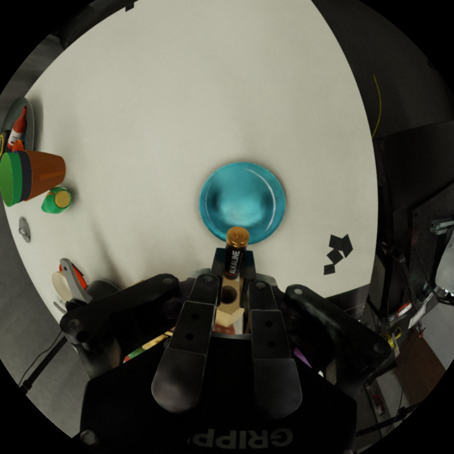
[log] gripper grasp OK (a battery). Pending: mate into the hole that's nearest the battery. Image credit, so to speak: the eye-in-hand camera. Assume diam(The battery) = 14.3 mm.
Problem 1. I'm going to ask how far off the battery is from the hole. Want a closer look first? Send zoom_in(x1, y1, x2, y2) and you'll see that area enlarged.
zoom_in(170, 240, 270, 340)
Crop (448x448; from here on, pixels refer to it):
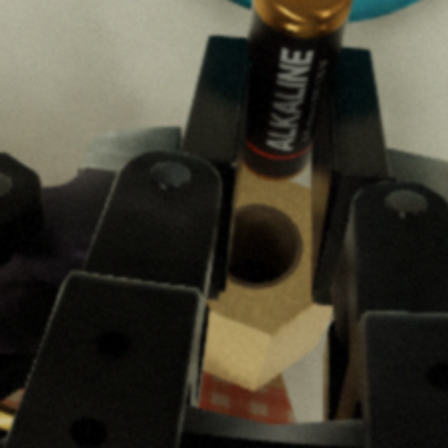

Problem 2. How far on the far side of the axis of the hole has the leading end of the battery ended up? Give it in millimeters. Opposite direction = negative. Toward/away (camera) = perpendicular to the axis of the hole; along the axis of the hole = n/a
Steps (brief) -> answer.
Leading end at [275, 149], hole at [256, 245]
Gap along the axis ≈ 30.1 mm
Pushed straight in, it lands at [263, 217]
Its miss has a component of 29.3 px away from the camera
Scale that way ≈ 4.22 px/mm
Offset = 29.3 / 4.22 = 6.9 mm
Final answer: 6.9

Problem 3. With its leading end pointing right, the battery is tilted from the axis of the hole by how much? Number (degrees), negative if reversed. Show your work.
Leading end at [275, 149]
30 mm back along its center line: [291, 55]
If it were straight, that would be at [290, 53]
The difference has a component of 1.4 px right
At about 6.51 px/mm, that's 1.4 / 6.51 = 0.2 mm
Its rear end leans asin(0.2 / 30) = 0° that way
Final answer: 0
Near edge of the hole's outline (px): [250, 283]
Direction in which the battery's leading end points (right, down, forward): [-0.07, 0.69, 0.72]
